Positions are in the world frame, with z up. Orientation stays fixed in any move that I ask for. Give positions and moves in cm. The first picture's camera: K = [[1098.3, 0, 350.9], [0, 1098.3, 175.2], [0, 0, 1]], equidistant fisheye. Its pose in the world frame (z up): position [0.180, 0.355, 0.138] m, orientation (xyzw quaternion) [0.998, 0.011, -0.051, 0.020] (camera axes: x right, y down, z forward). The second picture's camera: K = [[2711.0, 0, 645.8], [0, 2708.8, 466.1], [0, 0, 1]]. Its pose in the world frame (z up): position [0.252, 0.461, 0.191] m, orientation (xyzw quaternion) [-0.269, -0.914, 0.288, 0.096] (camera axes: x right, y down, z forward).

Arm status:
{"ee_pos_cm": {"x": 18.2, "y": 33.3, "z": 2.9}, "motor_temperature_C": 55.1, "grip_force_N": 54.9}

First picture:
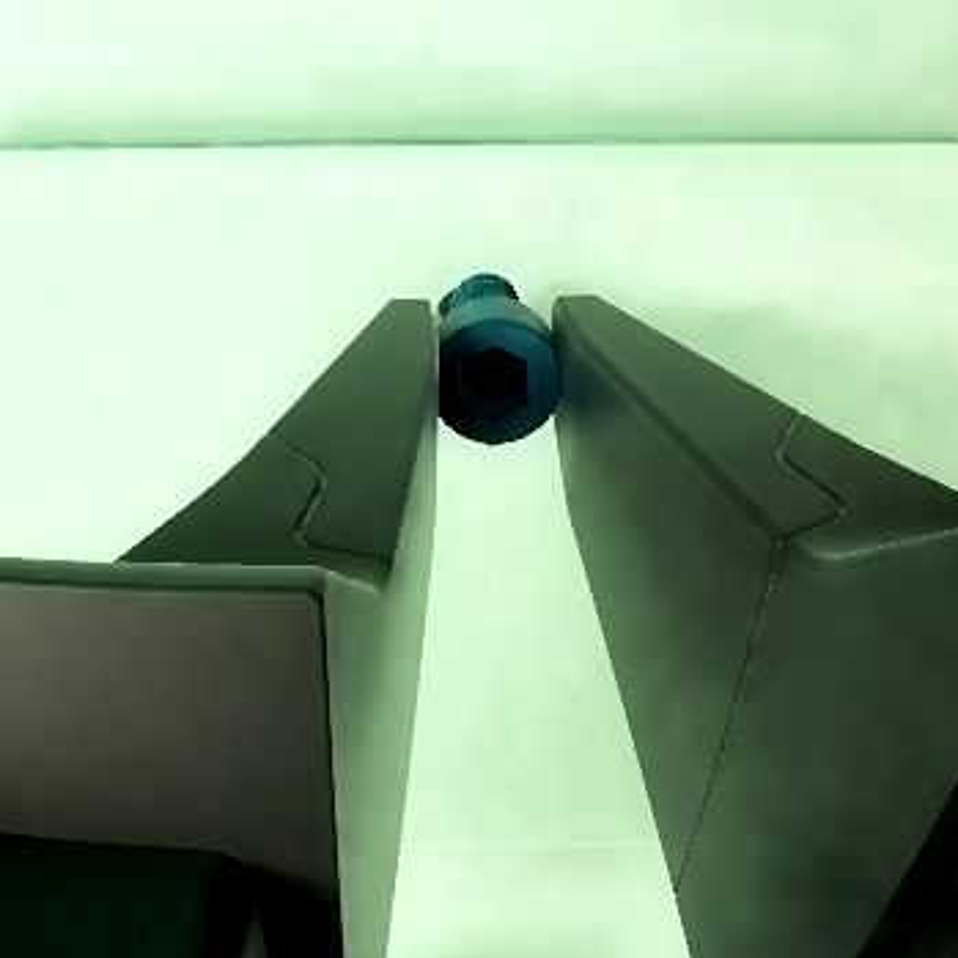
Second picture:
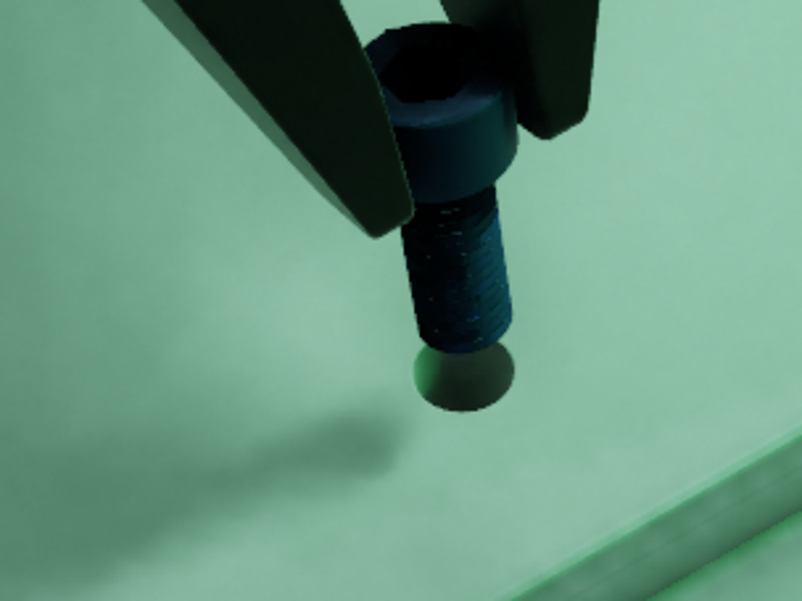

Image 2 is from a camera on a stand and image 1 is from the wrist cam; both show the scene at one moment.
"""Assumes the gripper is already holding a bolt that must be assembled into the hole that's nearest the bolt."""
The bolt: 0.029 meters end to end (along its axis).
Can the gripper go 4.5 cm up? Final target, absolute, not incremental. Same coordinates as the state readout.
{"x": 18.2, "y": 33.3, "z": 7.4}

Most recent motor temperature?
55.1 C
